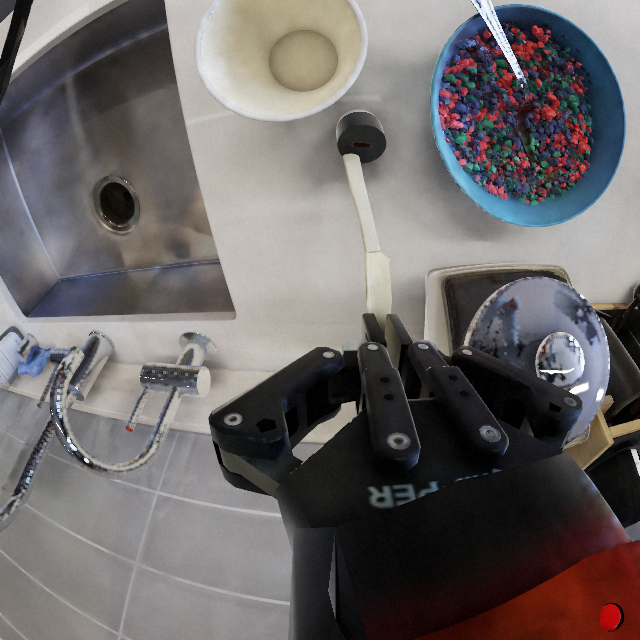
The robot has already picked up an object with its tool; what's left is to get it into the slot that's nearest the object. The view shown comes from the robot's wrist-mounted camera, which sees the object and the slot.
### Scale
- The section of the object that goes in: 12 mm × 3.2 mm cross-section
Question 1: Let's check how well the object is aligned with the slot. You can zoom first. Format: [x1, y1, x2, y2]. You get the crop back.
[300, 120, 400, 220]
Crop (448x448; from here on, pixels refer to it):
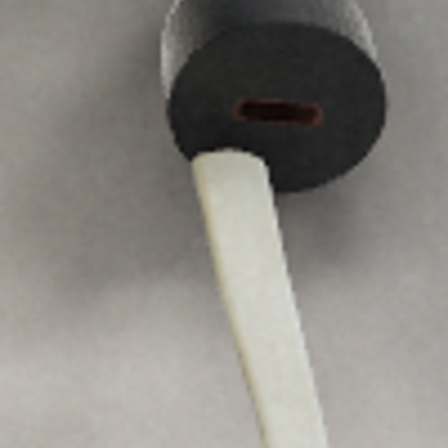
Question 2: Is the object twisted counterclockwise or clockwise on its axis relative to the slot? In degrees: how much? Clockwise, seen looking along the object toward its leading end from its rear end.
Clockwise, 2°
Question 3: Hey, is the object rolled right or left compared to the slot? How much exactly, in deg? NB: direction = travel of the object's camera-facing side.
Right, 2°
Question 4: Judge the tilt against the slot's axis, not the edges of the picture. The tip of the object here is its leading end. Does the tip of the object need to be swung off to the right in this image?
Yes.
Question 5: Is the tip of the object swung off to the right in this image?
No.
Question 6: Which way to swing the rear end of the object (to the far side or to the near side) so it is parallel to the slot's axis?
Near side
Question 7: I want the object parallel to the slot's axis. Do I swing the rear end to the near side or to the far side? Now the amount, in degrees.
Near side, 9°
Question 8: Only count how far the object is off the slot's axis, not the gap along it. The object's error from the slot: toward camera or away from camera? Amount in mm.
Away from camera, 3.5 mm.
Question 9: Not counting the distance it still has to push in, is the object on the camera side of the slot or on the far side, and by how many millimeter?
On the far side, 3.5 mm.
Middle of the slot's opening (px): (278, 112)
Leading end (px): (226, 153)
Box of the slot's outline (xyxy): [239, 100, 316, 123]
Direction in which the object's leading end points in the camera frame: [-0.07, -0.96, 0.26]
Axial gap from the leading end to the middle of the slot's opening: 5.1 mm
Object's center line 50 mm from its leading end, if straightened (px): (252, 360)
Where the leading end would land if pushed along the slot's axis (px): (224, 136)
